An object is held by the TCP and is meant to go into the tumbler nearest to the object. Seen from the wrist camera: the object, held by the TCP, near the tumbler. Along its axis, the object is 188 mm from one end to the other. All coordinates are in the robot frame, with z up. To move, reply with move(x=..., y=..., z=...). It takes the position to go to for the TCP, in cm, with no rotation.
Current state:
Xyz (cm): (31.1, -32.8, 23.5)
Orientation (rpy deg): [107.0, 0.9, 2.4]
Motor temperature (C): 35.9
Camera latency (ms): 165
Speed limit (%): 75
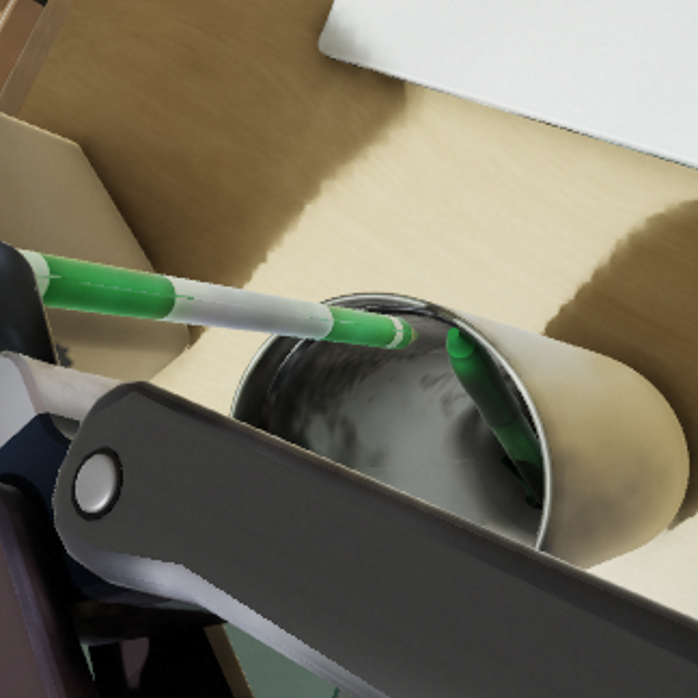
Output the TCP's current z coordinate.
23.5

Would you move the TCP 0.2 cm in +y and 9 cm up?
move(x=31.1, y=-32.6, z=32.5)

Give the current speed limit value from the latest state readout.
75%
